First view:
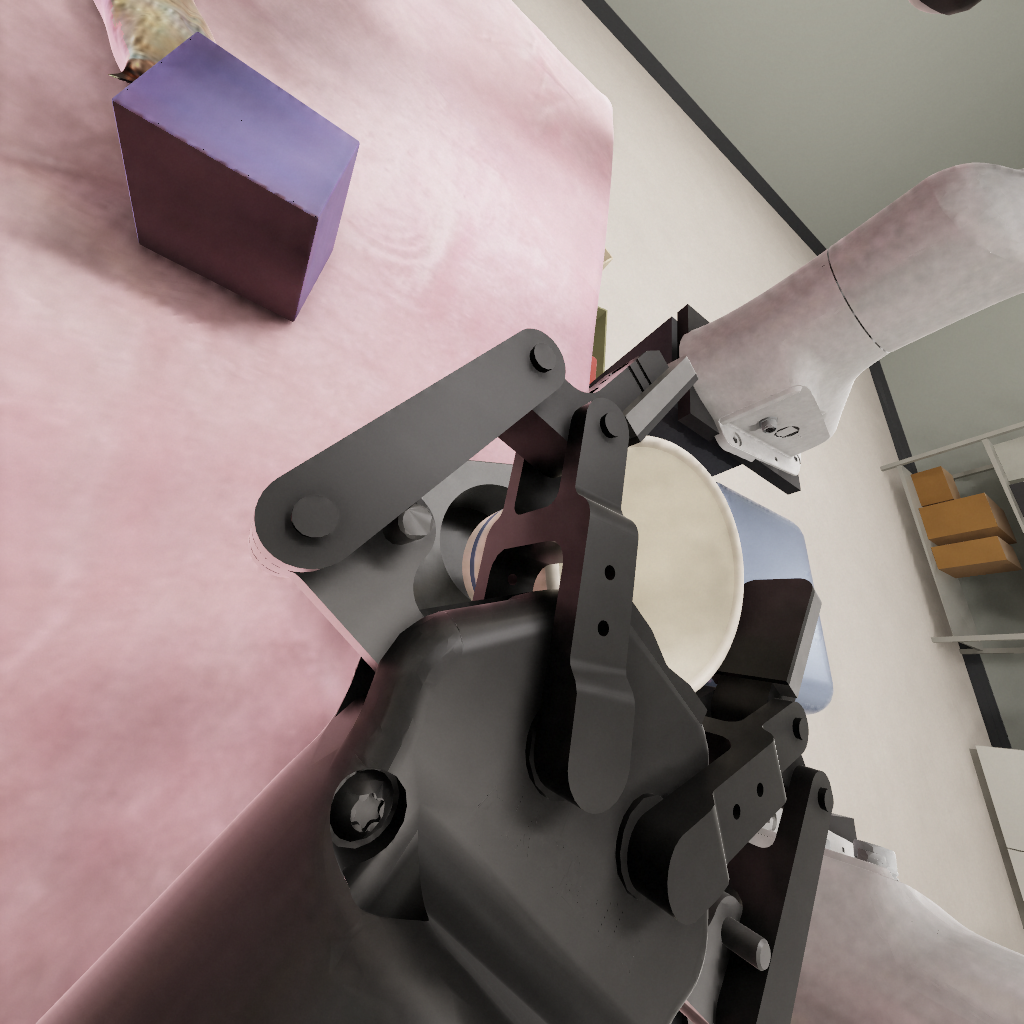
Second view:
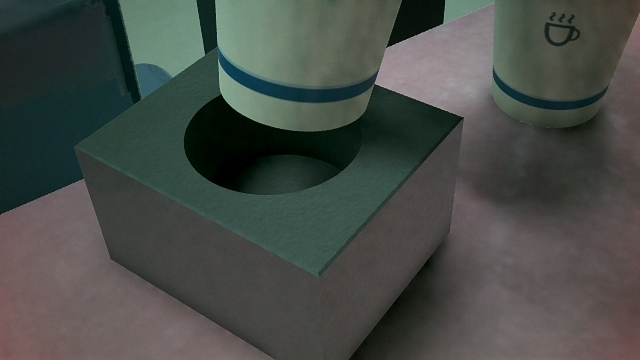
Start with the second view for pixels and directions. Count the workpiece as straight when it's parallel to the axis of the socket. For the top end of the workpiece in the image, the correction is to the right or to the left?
left
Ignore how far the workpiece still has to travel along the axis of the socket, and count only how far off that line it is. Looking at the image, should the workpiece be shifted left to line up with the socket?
Yes
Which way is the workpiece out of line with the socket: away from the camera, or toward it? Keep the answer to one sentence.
It is out of line away from the camera.
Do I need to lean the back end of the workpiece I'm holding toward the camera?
Yes.
